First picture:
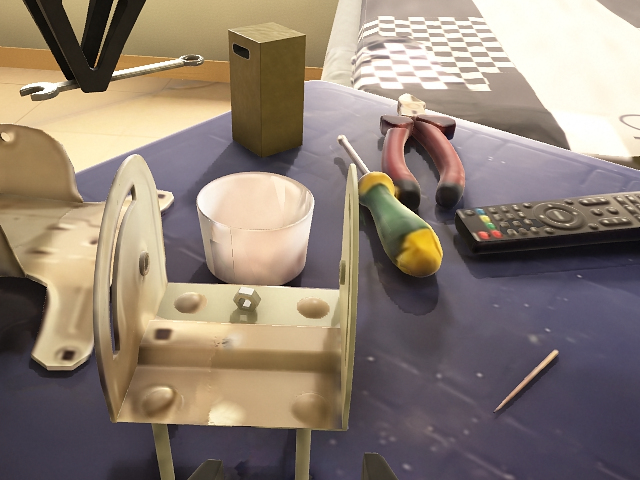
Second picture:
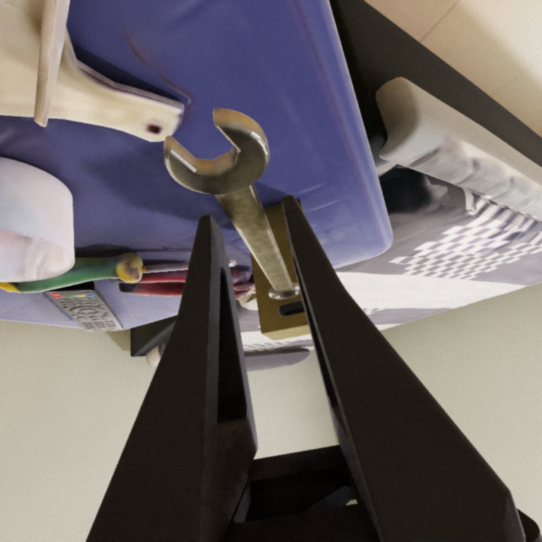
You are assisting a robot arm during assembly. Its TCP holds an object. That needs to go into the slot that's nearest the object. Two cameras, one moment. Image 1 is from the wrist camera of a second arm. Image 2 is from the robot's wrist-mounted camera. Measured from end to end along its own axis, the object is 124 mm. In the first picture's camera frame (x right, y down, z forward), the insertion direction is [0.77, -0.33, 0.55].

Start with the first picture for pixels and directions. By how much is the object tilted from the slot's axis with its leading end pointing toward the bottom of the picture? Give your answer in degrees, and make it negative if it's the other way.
-0.8
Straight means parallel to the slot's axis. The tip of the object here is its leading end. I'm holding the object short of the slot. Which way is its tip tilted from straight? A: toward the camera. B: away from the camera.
A
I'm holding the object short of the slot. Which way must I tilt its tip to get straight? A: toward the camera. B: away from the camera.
B
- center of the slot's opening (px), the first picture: [241, 51]
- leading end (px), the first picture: [202, 58]
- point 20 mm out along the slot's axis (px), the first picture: [217, 55]
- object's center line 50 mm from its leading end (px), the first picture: [136, 71]
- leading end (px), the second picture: [288, 296]
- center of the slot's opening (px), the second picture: [295, 307]
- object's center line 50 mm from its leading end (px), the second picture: [271, 262]
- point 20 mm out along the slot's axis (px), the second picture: [291, 300]
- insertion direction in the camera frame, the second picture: [0.20, 0.31, 0.93]
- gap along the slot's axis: 32.3 mm
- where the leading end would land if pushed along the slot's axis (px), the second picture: [295, 307]
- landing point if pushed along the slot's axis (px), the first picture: [241, 51]
